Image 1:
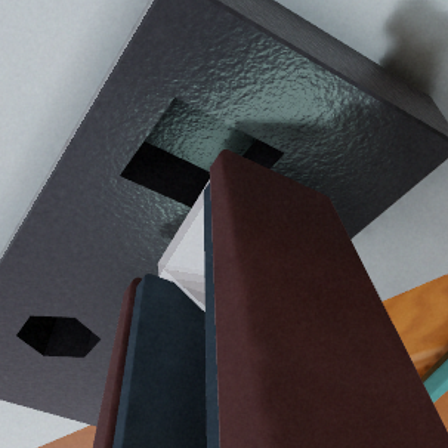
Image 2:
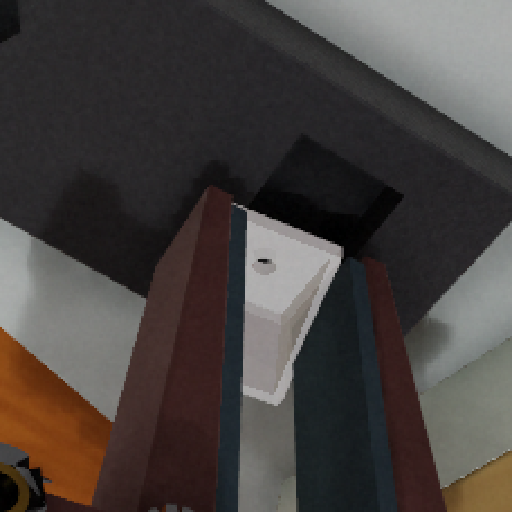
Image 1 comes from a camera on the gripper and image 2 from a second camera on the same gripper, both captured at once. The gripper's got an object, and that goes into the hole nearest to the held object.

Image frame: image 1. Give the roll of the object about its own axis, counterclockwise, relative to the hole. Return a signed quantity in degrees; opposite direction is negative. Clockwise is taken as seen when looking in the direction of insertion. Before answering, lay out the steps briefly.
Across its leading end, its midline runs from (183, 222) to (286, 242)
Matched to the hole, that would run from (185, 219) to (284, 245)
So it's rolled about 4° counterclockwise
Answer: 4

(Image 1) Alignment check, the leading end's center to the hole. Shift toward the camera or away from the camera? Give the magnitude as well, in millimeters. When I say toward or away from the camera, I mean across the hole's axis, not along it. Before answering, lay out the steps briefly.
Image 1: leading end at (237, 233), hole at (200, 164)
Image 2: leading end at (260, 261), hole at (318, 209)
Let g be the gap along the axis, d the offset away from image 1's camera, and s the offset to the right in image 1
s ≈ 7.4 mm
In image 1 it looks 11.4 mm out along the axis: 0.7 g + 0.72 d - 0.05 s = 11.4
In image 2 it looks -8.9 mm across the axis (right is positive): -1.0 d + 0.07 s = -8.9
Solving: g = 7.1 mm, d = 9.4 mm
Answer: 9.4 mm toward

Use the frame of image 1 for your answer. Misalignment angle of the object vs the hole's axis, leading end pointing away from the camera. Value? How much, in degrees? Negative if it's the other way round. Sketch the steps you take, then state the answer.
Leading end at (237, 233)
10 mm back along its center line: (252, 282)
If it were straight, that would be at (237, 285)
The difference has a component of 1.7 px toward the camera
At about 3.75 px/mm, that's 1.7 / 3.75 = 0.5 mm
Its tail end leans asin(0.5 / 10) = 3° that way, so its leading end points away from the camera
Answer: 3

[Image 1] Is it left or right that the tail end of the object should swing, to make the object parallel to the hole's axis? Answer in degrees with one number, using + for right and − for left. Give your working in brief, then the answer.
Leading end at (237, 233)
10 mm back along its center line: (252, 282)
If it were straight, that would be at (237, 285)
The difference has a component of 14.8 px right
At about 6.18 px/mm, that's 14.8 / 6.18 = 2.4 mm
Its tail end leans asin(2.4 / 10) = 14° that way, so its leading end points left
Answer: -14

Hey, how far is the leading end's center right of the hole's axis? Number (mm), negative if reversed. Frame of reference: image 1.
7.4

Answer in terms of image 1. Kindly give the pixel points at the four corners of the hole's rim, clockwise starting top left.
(174, 97), (284, 153), (221, 220), (119, 175)

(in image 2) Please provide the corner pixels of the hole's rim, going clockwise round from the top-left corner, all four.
(301, 132), (405, 196), (334, 280), (235, 223)

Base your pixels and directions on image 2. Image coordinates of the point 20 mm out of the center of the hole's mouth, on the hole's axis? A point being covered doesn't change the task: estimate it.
(309, 276)

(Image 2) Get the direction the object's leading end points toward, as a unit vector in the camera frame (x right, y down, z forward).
[0.07, -0.66, 0.75]

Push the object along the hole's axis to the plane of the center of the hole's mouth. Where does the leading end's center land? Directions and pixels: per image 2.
(265, 239)

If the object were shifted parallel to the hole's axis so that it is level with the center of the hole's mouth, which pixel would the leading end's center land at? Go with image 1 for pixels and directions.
(237, 202)

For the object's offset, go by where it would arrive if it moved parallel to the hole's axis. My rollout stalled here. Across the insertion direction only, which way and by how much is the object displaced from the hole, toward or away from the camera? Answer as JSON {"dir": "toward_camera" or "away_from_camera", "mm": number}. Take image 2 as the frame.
{"dir": "away_from_camera", "mm": 8.5}

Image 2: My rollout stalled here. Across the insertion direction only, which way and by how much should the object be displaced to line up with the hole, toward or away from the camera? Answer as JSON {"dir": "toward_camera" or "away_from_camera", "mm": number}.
{"dir": "toward_camera", "mm": 8.5}
